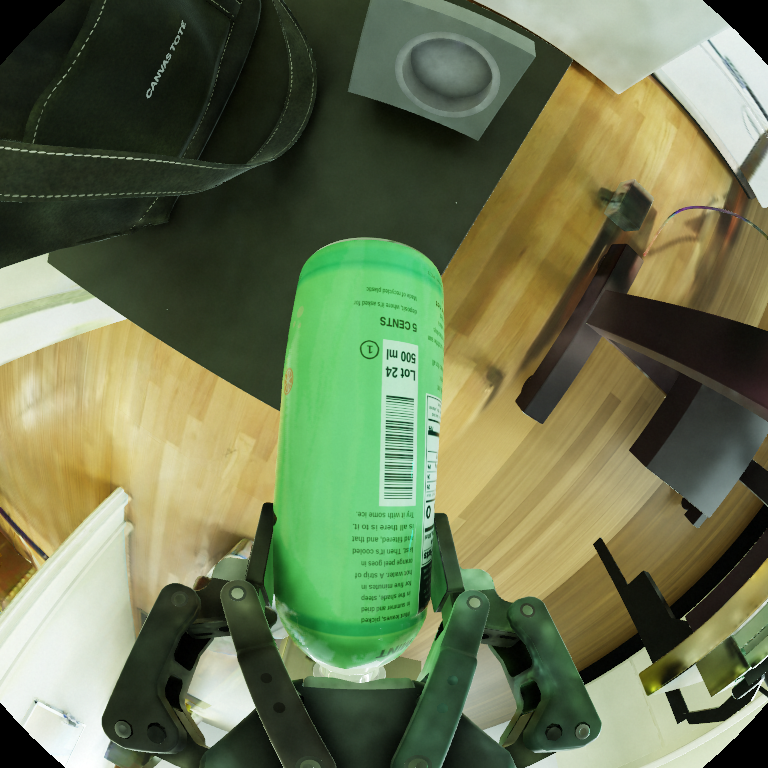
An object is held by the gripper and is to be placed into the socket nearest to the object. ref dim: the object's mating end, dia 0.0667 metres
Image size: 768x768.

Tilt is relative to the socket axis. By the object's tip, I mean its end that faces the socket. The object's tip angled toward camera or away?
away

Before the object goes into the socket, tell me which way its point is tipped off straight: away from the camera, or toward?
Away

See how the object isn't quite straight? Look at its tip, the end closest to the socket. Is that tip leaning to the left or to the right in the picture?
Left

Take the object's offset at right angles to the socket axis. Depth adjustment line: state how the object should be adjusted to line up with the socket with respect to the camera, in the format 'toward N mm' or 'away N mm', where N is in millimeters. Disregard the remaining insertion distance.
toward 14.4 mm

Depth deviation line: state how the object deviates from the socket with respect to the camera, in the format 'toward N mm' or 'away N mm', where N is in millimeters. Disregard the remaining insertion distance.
away 14.4 mm

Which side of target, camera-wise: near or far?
Far.
